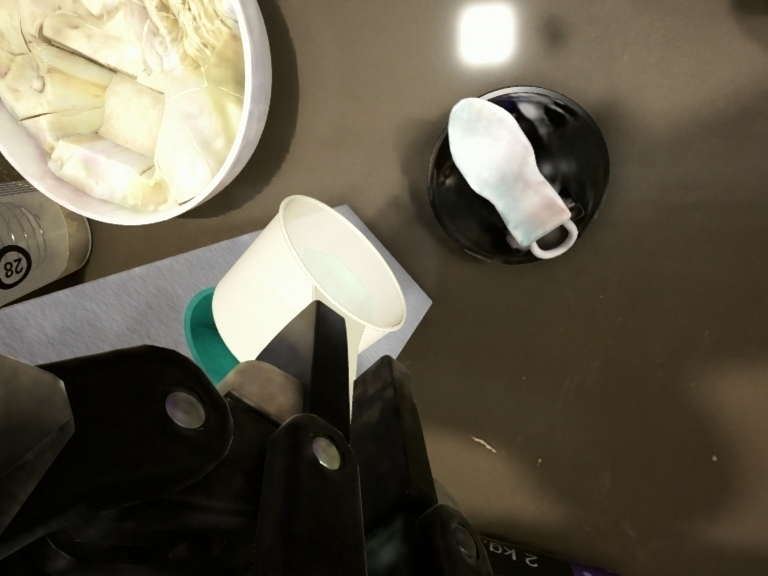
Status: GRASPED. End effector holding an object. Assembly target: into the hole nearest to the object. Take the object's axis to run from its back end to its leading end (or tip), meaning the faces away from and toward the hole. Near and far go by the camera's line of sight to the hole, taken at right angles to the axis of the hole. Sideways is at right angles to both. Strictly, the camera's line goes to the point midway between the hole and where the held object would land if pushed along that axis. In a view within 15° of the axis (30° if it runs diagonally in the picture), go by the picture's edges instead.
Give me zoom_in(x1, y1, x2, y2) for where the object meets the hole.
zoom_in(200, 230, 460, 490)
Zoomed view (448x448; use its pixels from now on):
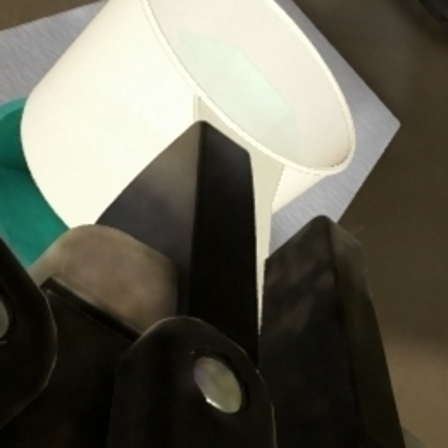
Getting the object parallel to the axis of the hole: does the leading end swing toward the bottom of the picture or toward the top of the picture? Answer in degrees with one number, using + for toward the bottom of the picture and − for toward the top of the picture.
1
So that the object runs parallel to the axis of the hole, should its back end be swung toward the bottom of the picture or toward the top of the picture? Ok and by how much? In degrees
1° up
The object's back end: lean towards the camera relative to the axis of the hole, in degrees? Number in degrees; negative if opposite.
-1
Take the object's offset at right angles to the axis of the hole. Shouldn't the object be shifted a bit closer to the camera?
No
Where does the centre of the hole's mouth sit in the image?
[95, 202]
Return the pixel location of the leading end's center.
[121, 175]
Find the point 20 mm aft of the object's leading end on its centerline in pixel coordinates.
[191, 111]
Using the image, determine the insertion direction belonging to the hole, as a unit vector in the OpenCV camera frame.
[-0.70, 0.61, 0.38]
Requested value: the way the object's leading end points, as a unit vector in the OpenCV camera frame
[-0.71, 0.60, 0.37]
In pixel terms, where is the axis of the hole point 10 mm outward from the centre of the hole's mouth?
[127, 172]
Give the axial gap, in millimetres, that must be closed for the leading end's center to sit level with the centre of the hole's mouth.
9.7 mm
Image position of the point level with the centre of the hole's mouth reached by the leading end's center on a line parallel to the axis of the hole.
[89, 205]
